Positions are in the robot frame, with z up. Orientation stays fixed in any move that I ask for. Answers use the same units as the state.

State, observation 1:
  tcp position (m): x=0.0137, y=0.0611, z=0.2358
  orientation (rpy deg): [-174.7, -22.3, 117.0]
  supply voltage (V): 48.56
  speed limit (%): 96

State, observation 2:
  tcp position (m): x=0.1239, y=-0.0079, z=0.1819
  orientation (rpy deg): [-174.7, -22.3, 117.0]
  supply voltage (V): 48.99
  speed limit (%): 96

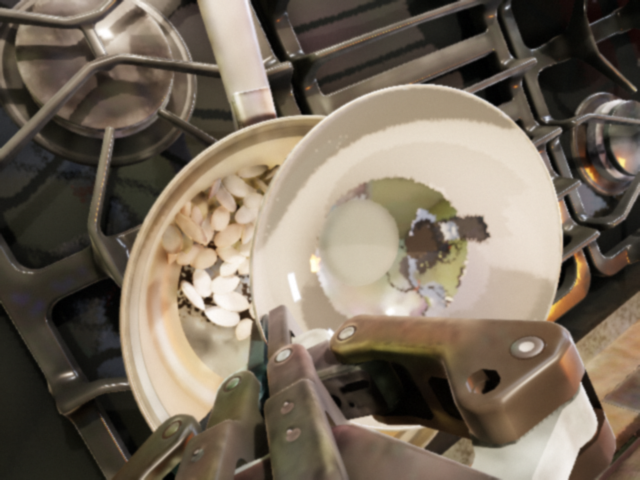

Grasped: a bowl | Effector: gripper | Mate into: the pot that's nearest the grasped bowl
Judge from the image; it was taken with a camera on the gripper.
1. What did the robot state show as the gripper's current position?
x=0.1239, y=-0.0079, z=0.1819

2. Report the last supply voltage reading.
48.99 V
